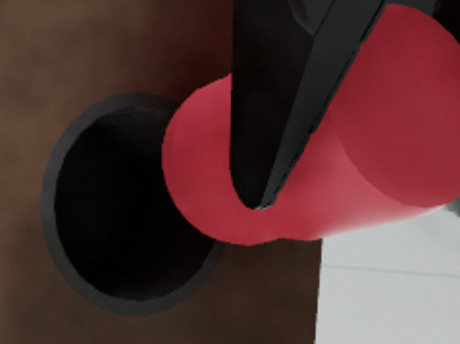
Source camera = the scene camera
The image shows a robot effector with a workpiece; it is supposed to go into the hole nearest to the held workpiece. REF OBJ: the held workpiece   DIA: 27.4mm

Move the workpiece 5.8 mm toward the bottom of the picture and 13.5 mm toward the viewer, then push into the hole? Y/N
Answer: No. Tilt the workpiece's tail end 10 degrees toward the bottom of the picture, pivoting on its leading end. Then make that move, and push it straight in.
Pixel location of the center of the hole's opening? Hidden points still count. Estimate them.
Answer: (141, 203)
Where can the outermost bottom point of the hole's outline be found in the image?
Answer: (140, 301)
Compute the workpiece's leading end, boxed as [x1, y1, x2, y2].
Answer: [162, 90, 290, 242]
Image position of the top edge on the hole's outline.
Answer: (141, 106)
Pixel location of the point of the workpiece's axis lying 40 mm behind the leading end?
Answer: (407, 104)
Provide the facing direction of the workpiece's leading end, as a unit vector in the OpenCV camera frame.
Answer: [-0.48, 0.26, 0.84]
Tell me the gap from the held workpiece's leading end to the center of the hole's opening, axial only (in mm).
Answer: 3.3 mm
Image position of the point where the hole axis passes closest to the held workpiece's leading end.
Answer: (152, 203)
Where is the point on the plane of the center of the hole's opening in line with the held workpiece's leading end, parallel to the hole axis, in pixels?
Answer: (216, 165)
